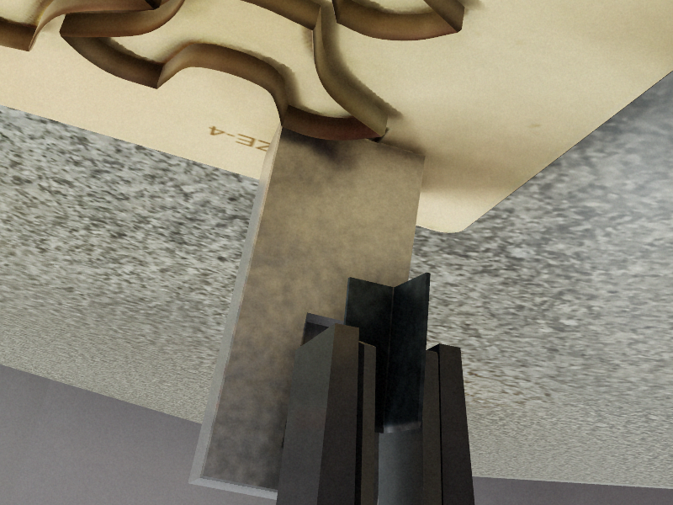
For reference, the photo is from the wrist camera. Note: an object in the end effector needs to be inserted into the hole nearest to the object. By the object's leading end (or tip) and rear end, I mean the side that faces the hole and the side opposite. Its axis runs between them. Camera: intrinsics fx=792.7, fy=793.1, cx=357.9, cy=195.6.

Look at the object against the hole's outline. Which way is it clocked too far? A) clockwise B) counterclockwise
B
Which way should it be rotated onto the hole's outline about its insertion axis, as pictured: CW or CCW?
CW
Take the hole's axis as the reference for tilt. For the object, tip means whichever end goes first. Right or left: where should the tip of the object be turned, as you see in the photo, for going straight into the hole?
right
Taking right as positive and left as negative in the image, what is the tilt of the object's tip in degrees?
-9°
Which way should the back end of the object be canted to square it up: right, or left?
It should be canted left.
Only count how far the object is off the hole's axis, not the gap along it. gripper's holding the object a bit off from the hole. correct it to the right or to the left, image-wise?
to the right
